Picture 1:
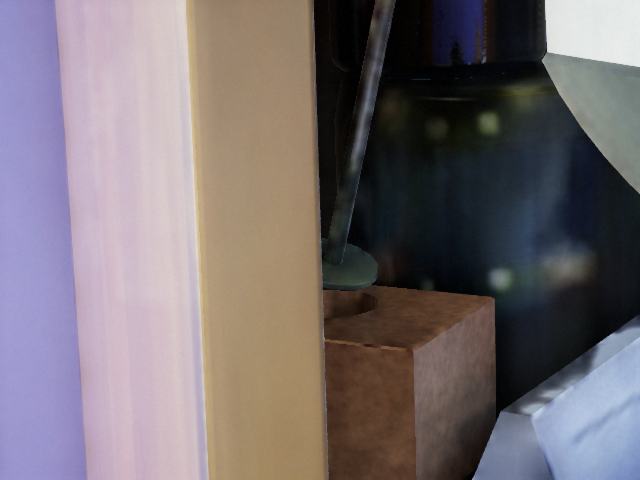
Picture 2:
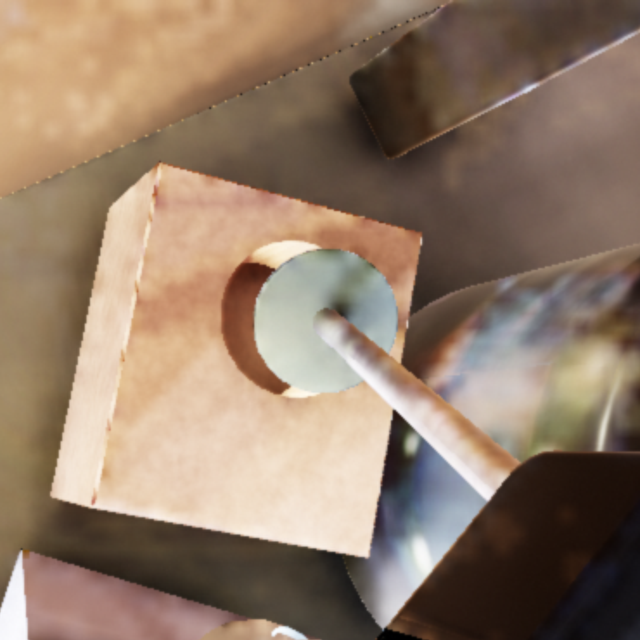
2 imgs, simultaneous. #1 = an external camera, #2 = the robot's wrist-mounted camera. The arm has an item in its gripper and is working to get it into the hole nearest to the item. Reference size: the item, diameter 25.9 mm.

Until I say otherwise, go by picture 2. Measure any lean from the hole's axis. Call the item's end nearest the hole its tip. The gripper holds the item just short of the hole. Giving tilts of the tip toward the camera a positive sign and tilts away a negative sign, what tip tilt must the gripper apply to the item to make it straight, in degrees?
+15°
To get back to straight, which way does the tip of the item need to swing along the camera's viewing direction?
Toward the camera
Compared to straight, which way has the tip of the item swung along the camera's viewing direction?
Away from the camera
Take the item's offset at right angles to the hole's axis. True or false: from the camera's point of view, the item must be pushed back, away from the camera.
False
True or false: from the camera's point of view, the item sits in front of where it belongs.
False
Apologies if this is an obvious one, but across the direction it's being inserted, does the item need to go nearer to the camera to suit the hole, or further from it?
nearer
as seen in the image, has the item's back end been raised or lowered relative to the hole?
it's been lowered.
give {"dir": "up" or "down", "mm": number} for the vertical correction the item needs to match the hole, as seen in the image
{"dir": "up", "mm": 1.7}
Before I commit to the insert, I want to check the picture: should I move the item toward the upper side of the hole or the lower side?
Move it toward the upper side in the picture.
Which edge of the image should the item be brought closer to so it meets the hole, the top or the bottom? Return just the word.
top
